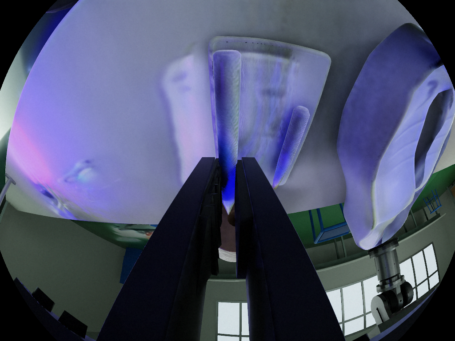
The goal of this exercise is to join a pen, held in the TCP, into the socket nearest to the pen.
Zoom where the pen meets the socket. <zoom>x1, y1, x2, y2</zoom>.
<zoom>170, 170, 270, 270</zoom>
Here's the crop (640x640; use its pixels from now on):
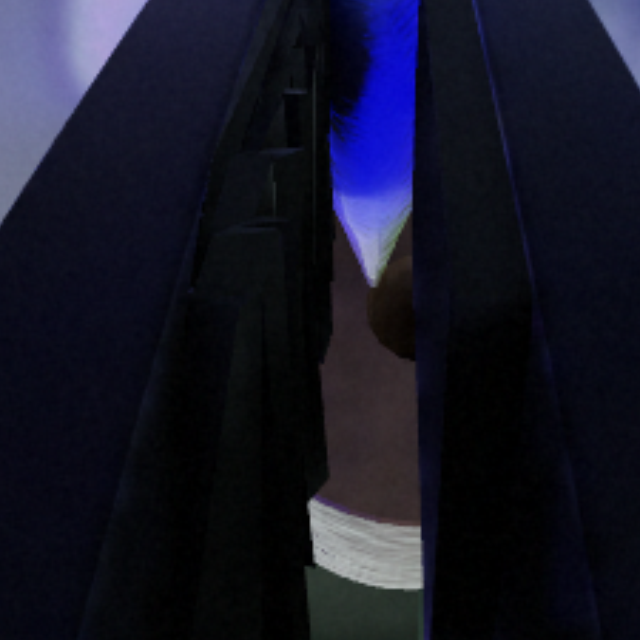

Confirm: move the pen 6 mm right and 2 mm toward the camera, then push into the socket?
Yes. It's already straight, so go ahead.

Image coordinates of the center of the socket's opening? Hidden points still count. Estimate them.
(426, 307)

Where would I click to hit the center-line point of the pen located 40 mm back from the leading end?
(371, 61)

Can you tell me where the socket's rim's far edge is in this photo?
(430, 253)

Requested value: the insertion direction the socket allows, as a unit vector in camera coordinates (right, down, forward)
[-0.01, 0.64, 0.77]

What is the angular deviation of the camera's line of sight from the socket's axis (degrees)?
23°

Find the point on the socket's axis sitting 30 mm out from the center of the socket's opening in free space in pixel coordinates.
(445, 169)

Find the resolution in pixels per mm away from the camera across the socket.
8.3

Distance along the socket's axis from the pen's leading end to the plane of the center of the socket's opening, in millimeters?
1 mm

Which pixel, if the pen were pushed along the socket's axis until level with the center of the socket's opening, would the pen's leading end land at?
(373, 286)

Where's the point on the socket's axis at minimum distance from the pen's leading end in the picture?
(427, 303)
